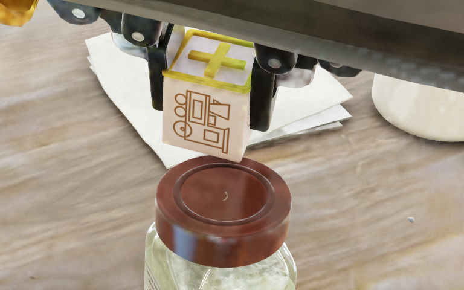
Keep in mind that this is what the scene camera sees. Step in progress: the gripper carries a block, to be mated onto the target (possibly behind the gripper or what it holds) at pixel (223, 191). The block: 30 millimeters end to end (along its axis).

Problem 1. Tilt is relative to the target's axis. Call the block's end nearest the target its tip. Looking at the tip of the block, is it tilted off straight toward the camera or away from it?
Away

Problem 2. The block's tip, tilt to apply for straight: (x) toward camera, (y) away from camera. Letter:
x

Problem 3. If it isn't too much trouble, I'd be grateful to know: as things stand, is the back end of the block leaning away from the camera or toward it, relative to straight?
Toward

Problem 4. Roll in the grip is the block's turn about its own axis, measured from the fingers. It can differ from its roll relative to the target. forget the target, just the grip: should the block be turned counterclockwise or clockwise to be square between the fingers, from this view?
counterclockwise

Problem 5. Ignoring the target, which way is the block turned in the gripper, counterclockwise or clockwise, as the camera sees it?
It's turned clockwise in the gripper.

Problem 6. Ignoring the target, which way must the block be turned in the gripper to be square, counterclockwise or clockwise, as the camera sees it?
It must be turned counterclockwise in the gripper.

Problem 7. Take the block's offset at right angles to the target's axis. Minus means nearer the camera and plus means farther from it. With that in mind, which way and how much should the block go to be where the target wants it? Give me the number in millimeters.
-30 mm

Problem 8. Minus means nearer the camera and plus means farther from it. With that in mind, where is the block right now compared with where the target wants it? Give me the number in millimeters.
+30 mm

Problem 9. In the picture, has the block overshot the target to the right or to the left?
It has overshot to the left.

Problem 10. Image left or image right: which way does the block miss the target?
Image left

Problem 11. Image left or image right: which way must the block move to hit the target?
Image right
